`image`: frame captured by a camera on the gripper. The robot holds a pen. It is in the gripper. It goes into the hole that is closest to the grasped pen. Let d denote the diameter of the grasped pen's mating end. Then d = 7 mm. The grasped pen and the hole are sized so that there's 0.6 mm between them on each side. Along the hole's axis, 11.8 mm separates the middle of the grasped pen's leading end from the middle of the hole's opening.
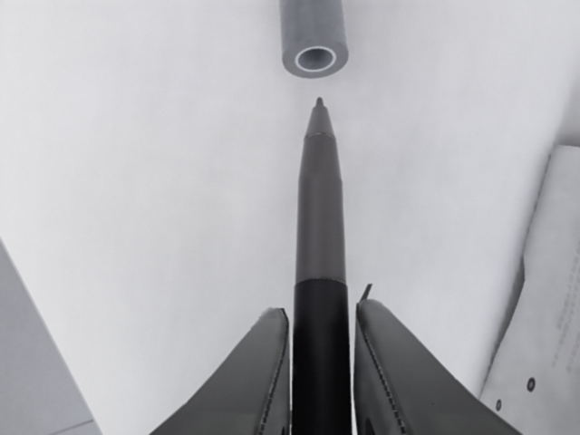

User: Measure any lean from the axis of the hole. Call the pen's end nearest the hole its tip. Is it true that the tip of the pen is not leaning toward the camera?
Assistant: Yes
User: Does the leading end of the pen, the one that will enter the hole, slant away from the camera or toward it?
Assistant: away
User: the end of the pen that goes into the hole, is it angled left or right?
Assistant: right
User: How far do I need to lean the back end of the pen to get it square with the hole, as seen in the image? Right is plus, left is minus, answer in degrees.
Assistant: 4°
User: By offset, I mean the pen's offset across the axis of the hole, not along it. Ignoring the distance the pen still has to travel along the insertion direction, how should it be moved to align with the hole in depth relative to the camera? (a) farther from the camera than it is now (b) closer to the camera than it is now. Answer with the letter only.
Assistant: a
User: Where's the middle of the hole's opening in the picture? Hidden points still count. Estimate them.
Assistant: (315, 59)
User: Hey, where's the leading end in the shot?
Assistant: (319, 97)
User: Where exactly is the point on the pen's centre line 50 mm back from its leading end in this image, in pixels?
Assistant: (321, 324)
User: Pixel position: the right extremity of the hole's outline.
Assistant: (333, 57)
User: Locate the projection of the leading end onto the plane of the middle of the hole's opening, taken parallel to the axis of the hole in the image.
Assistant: (315, 52)
